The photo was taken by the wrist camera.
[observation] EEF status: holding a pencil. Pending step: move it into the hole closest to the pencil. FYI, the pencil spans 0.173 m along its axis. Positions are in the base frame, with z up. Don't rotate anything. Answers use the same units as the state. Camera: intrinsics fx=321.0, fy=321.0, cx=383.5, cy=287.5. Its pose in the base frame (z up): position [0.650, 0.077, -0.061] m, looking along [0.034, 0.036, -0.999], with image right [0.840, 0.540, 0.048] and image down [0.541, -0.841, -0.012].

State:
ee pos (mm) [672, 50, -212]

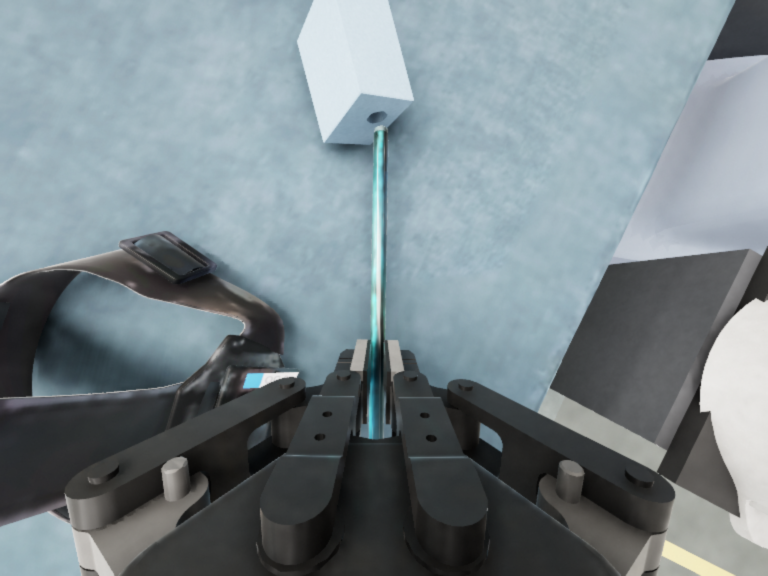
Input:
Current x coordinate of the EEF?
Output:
672 mm

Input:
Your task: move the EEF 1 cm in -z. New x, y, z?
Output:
[672, 50, -222]
